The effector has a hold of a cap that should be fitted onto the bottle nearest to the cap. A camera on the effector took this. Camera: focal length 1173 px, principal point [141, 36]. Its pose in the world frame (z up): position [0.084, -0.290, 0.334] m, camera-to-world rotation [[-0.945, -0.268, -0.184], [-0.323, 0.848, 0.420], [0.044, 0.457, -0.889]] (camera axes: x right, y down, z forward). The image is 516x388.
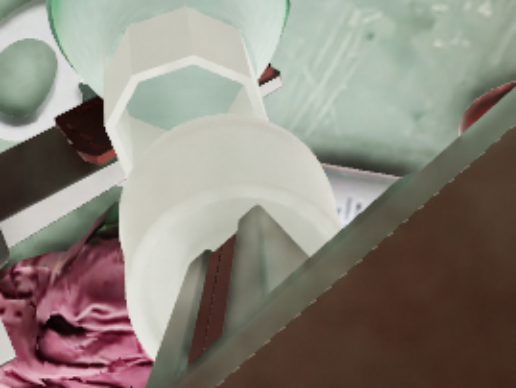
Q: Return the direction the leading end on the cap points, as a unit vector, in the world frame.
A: [-0.10, 0.21, -0.97]
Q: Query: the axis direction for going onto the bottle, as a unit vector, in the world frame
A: [0.00, 0.00, -1.00]
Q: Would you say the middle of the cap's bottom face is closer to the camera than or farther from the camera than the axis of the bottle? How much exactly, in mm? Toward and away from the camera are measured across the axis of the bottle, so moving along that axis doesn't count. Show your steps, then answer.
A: Leading end at [225, 212], bottle at [188, 128]
Gap along the axis ≈ 15.7 mm
Pushed straight on, it lands at [214, 154]
Its miss has a component of 29.3 px farther from the camera
Scale that way ≈ 5.38 px/mm
Offset = 29.3 / 5.38 = 5.4 mm
So: farther, 5.4 mm
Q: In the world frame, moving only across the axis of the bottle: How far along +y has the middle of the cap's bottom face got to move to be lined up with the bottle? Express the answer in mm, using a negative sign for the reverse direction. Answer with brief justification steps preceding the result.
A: Move right ≈ -3.5 mm, along [-0.88, -0.47, 0.00]
Move farther from the camera ≈ -5.4 mm, along [-0.47, 0.88, 0.00]
y: -3.5 × -0.47 + -5.4 × 0.88 = -3.1 mm
So: -3.1
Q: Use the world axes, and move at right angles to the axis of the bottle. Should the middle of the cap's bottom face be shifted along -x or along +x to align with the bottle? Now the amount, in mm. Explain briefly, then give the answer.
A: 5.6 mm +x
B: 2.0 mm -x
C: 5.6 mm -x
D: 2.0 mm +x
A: Move right ≈ -3.5 mm, along [-0.88, -0.47, 0.00]
Move farther from the camera ≈ -5.4 mm, along [-0.47, 0.88, 0.00]
x: -3.5 × -0.88 + -5.4 × -0.47 = 5.6 mm
So: A
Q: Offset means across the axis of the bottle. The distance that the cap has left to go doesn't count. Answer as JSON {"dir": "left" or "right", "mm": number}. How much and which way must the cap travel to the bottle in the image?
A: {"dir": "left", "mm": 3.5}
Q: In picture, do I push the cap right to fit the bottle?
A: No
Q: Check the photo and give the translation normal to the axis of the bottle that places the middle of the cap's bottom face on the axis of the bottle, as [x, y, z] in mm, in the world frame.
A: [5.6, -3.2, 0.0]
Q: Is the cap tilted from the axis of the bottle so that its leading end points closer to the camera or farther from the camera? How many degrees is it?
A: farther, 13°
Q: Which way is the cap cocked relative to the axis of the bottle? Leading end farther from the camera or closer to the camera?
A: farther
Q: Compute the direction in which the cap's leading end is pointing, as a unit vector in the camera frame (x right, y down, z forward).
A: [-0.02, -0.24, 0.97]
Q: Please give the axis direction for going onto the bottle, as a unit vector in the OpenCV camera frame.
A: [-0.04, -0.46, 0.89]
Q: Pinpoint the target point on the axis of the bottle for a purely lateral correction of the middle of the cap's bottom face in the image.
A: [196, 186]
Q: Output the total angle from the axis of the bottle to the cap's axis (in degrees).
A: 13°
